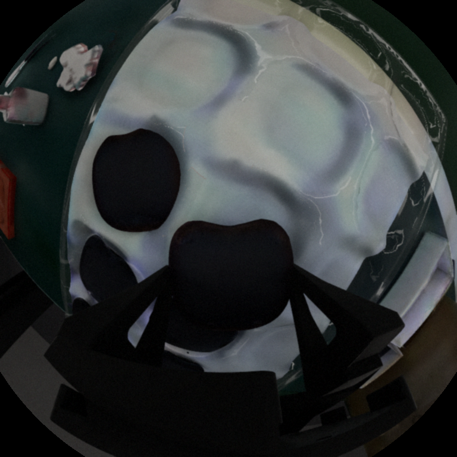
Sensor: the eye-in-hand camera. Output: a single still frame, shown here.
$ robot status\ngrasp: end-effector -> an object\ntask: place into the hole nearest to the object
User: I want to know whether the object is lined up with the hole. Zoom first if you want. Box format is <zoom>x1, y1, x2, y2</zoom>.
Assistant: <zoom>90, 130, 370, 410</zoom>
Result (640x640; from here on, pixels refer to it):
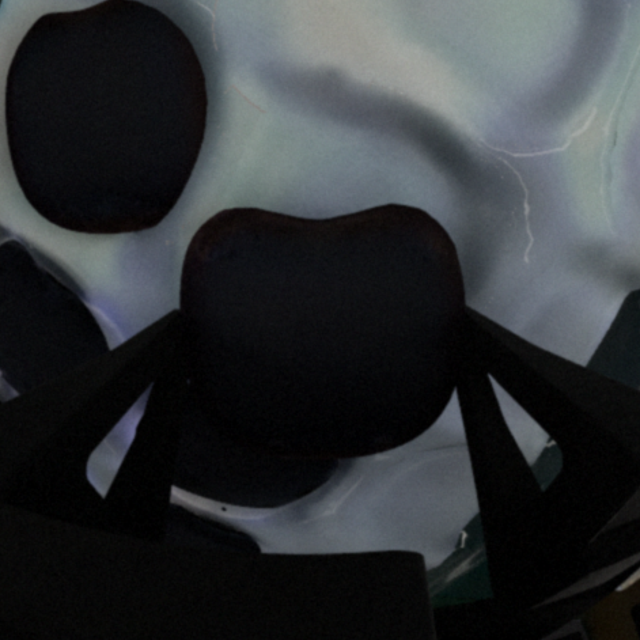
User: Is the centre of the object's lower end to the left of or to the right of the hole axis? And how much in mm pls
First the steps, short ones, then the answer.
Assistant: Leading end at (320, 338), hole at (372, 268)
Gap along the axis ≈ 21.1 mm
Pushed straight in, it lands at (320, 302)
Its miss has a component of 56.2 px left
Scale that way ≈ 3.24 px/mm
Offset = 56.2 / 3.24 = 17.3 mm
Answer: 17.3 mm left
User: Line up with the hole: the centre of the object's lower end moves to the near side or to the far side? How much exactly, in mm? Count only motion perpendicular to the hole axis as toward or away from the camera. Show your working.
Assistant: Leading end at (320, 338), hole at (372, 268)
Gap along the axis ≈ 21.1 mm
Pushed straight in, it lands at (320, 302)
Its miss has a component of 26.7 px to the far side
Scale that way ≈ 2.92 px/mm
Offset = 26.7 / 2.92 = 9.1 mm
Answer: 9.1 mm to the near side
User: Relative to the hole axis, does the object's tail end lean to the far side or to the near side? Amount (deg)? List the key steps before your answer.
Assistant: Leading end at (320, 338)
10 mm back along its center line: (319, 354)
If it were straight, that would be at (320, 359)
The difference has a component of 5.1 px to the near side
At about 3.3 px/mm, that's 5.1 / 3.3 = 1.5 mm
Its tail end leans asin(1.5 / 10) = 9° that way, so its leading end points to the far side
Answer: 9° to the near side
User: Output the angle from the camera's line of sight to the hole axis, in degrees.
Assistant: 24
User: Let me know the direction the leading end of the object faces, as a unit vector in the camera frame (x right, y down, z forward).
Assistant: [0.02, -0.14, 0.99]
